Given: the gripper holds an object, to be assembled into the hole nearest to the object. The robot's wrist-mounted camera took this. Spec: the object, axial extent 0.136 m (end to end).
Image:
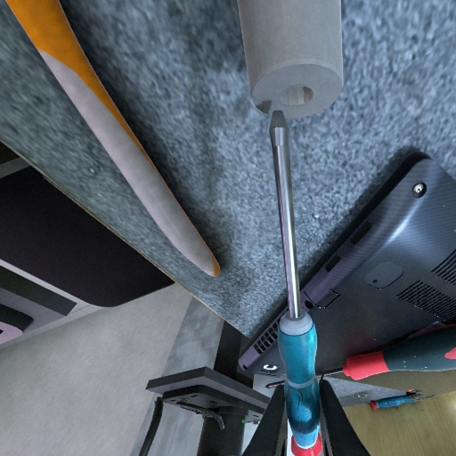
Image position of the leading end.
(277, 111)
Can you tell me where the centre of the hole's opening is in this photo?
(297, 96)
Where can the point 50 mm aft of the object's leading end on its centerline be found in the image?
(297, 312)
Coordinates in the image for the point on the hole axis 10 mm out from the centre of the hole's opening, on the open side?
(301, 151)
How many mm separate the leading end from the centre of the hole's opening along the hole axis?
2.9 mm
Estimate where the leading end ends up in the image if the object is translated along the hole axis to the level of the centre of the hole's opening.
(275, 93)
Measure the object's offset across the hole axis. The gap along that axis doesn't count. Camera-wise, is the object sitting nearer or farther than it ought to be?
nearer
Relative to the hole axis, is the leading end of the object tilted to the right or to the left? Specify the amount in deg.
Right, 1°
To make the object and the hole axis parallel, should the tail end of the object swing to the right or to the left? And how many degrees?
Right, 1°
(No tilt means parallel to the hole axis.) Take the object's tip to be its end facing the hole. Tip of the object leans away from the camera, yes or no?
No
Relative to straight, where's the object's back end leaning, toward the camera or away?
It's leaning away from the camera.
